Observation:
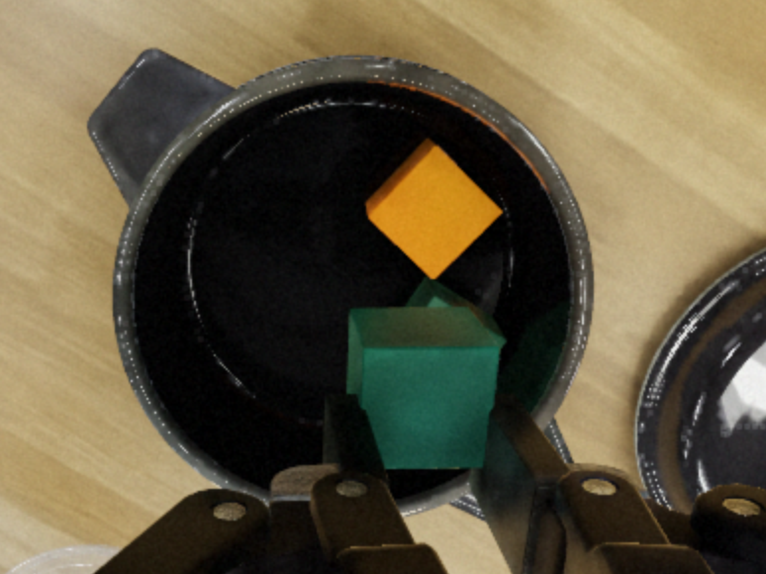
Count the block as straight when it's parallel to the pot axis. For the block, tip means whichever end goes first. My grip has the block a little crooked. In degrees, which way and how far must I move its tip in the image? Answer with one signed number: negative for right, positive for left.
-5°
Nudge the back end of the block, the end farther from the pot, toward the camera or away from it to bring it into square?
Toward the camera
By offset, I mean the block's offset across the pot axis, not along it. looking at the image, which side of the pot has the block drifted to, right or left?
right
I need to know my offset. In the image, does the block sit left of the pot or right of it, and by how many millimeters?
Right of it, 12 mm
